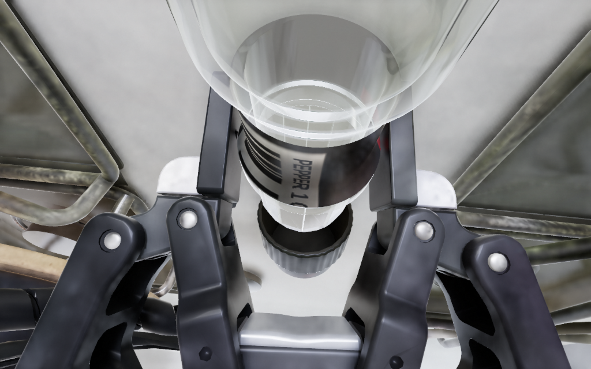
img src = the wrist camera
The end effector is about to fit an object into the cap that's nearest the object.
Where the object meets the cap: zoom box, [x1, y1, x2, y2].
[60, 0, 420, 360]
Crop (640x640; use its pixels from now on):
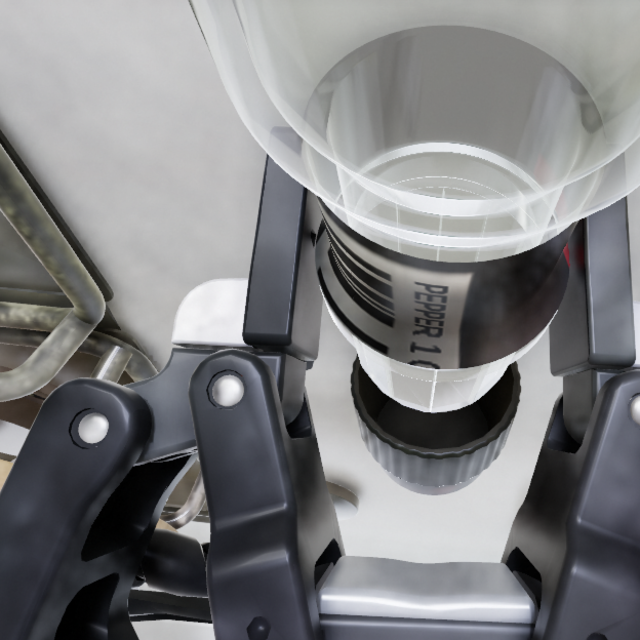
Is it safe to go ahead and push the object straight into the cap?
No. Swing the object's back end 13° to the far side, pivoting on its leading end. Move the object 1.0 mm right and 5.7 mm to the near side. Then guide it straight in.
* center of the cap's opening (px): (435, 375)
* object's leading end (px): (433, 340)
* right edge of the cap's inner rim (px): (513, 380)
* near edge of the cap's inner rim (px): (431, 449)
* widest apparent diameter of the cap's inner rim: 154 px
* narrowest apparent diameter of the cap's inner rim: 133 px
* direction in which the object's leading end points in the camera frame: [-0.01, 0.39, 0.92]
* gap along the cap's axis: 7.4 mm
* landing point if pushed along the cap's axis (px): (432, 356)
